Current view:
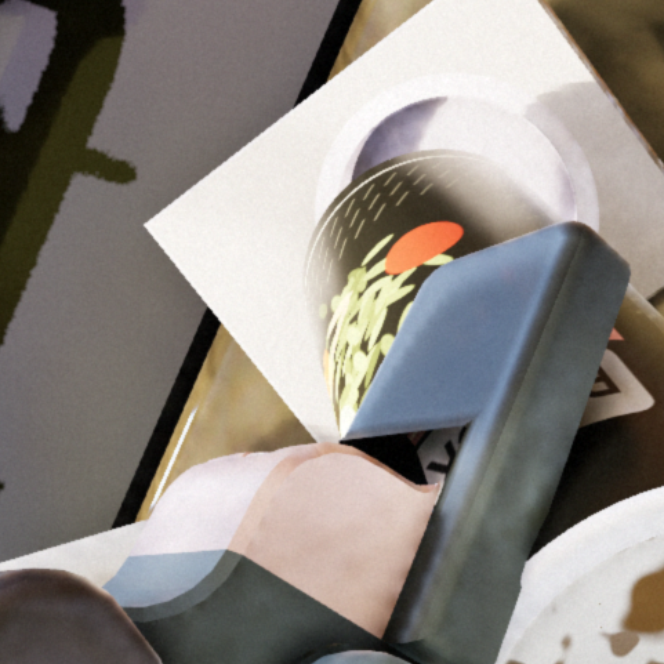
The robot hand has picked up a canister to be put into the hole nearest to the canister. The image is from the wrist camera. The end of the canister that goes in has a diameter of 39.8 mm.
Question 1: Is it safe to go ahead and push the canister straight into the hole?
Not yet. Tilt the canister's tail end 18 degrees left and 7 degrees up in the image, pivoting on its leading end. Shift the canister 2 mm right and 5 mm up in the image. Then push it straight in.

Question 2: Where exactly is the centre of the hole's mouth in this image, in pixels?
(455, 217)

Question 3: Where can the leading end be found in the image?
(433, 275)

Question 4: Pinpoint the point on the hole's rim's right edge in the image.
(578, 220)

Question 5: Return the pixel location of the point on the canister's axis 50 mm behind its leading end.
(528, 438)

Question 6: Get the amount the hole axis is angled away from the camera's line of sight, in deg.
12 degrees

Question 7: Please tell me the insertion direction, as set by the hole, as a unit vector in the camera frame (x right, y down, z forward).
[0.09, -0.21, 0.97]

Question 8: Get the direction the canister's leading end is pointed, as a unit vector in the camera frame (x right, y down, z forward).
[-0.22, -0.32, 0.92]

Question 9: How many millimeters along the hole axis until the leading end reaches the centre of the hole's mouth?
Hard to tell from nearly end-on: about 8 to 27 mm. A side view would settle it.

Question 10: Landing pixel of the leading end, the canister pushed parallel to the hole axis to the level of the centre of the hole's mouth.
(444, 247)
